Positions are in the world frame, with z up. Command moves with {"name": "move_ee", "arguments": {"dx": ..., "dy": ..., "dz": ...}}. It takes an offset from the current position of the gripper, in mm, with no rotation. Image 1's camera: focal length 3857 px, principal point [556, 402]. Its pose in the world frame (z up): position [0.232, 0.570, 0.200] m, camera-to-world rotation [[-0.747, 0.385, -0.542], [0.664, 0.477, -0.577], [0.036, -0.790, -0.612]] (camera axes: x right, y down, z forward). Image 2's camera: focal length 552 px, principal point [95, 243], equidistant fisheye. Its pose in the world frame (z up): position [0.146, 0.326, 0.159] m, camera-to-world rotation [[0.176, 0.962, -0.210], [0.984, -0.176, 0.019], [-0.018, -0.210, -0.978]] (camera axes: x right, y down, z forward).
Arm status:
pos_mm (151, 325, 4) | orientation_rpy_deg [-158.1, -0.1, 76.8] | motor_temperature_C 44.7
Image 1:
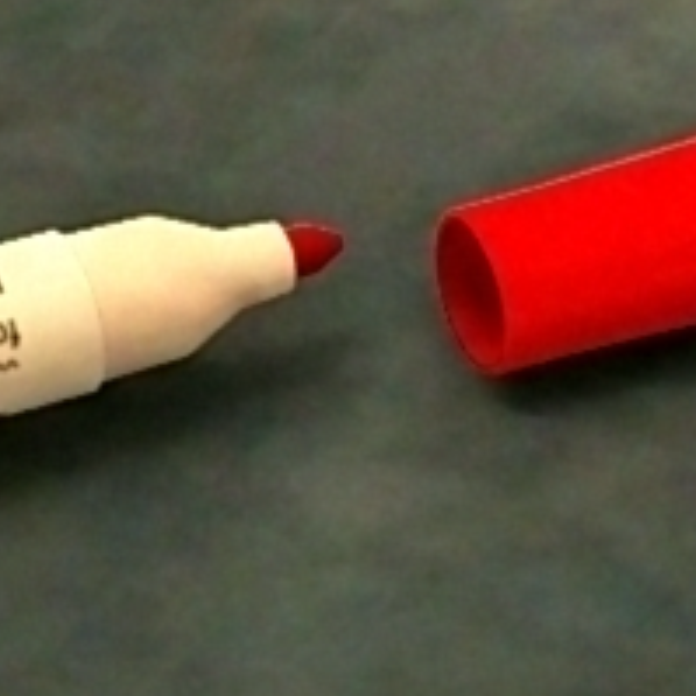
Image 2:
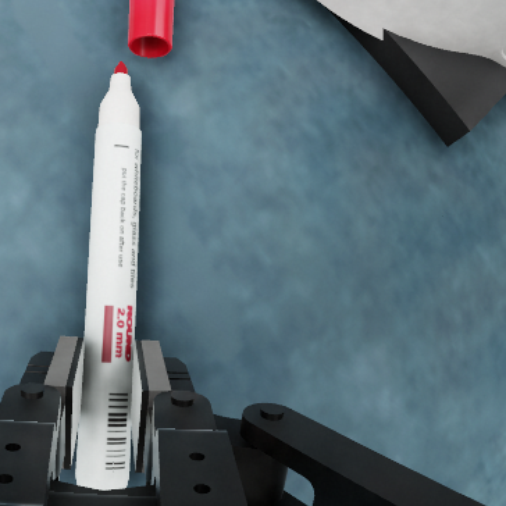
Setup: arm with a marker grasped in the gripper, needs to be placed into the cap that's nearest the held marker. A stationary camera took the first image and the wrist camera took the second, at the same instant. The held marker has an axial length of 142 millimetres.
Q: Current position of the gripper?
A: (151, 325, 4)
